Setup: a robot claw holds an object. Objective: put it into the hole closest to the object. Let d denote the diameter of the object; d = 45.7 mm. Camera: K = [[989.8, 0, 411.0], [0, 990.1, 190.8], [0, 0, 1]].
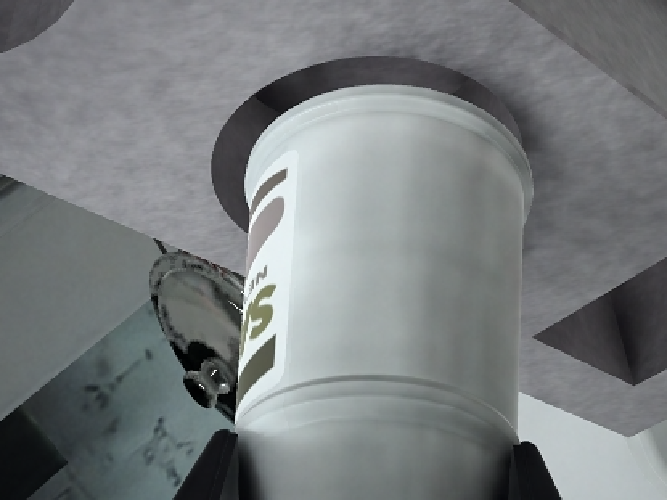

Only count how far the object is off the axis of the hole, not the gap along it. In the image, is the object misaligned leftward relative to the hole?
No
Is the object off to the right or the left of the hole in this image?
The right
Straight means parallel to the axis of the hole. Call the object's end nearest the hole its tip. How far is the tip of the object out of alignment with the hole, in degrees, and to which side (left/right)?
6 degrees, right
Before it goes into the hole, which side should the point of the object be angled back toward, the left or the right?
It should be angled back toward the left.
